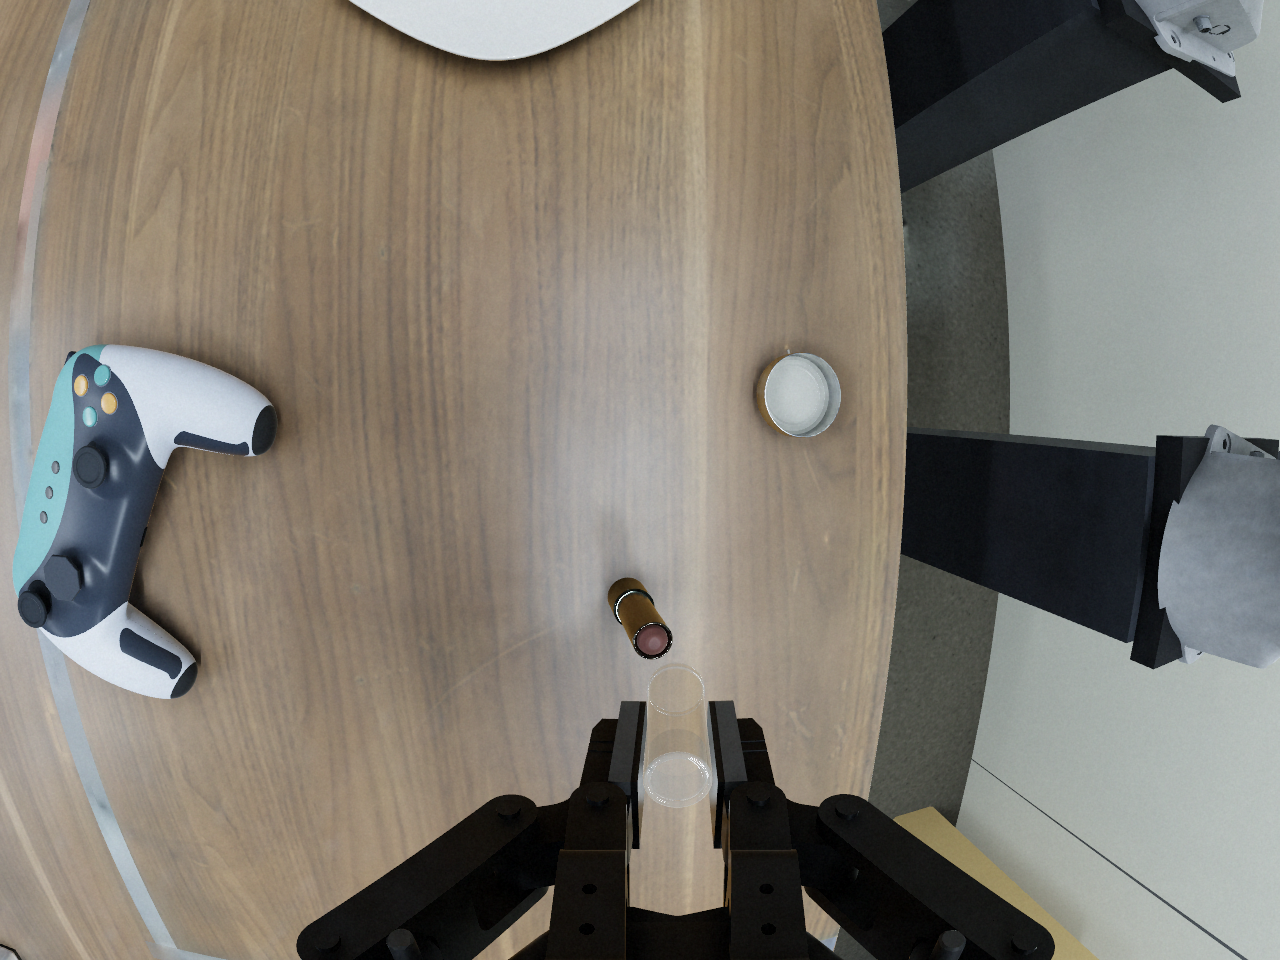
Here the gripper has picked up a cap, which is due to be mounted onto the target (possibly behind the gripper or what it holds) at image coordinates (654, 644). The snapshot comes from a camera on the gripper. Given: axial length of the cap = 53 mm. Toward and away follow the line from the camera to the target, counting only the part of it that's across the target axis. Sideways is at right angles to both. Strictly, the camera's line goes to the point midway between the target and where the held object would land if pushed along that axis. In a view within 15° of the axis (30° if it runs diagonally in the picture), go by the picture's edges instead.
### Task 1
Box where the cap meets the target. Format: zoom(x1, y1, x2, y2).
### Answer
zoom(580, 580, 730, 730)
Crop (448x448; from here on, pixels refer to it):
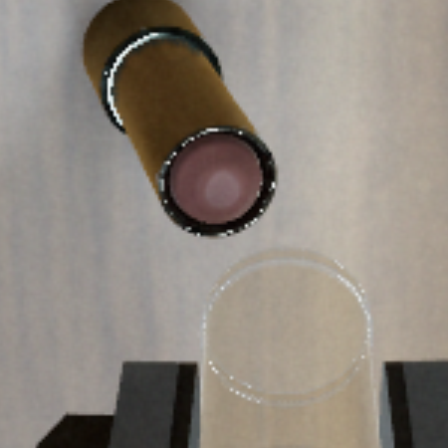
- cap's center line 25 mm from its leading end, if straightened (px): (348, 428)
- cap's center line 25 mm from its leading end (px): (288, 438)
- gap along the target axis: 32 mm

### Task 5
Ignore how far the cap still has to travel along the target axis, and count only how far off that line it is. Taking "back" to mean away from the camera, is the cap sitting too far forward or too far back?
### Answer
too far back

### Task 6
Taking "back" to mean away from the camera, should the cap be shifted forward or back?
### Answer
forward
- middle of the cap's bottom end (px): (286, 321)

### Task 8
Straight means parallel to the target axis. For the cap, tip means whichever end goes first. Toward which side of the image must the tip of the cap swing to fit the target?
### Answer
Left

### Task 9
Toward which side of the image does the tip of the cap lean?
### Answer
Right
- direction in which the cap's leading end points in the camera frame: [0.04, -0.14, 0.99]
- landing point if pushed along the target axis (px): (224, 213)
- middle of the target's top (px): (223, 191)
